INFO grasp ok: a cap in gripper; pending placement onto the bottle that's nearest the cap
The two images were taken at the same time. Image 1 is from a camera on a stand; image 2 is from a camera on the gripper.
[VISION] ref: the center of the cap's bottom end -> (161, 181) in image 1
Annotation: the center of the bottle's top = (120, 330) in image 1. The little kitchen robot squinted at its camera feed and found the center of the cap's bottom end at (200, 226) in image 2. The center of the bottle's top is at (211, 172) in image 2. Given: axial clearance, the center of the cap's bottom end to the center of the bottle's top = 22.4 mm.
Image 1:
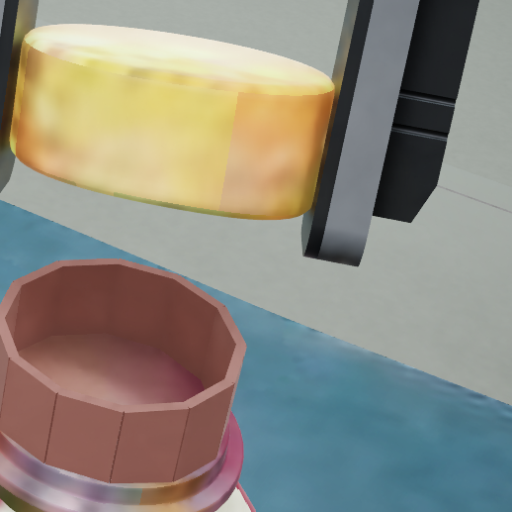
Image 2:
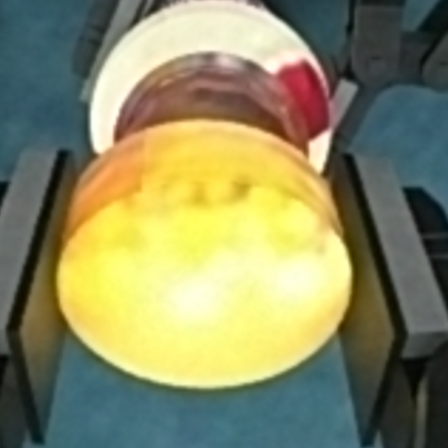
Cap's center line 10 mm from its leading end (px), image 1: (175, 102)
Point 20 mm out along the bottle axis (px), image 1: (143, 202)
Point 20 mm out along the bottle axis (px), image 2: (212, 208)
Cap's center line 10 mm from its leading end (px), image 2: (201, 271)
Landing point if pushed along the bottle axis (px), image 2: (201, 183)
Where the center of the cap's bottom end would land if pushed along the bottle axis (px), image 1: (135, 324)
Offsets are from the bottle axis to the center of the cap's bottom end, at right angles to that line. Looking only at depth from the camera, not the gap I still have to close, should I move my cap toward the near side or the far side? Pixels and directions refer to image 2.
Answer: Toward the near side.
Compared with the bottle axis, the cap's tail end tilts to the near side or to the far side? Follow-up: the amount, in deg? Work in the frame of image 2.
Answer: 18.4 deg to the far side
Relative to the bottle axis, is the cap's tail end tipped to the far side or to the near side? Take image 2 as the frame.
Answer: Far side
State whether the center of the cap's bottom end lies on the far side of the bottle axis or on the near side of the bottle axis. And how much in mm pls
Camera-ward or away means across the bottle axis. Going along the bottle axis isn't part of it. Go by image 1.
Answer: 2.0 mm to the far side
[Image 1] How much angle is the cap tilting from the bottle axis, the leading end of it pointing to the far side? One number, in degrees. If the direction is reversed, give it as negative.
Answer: -18.4
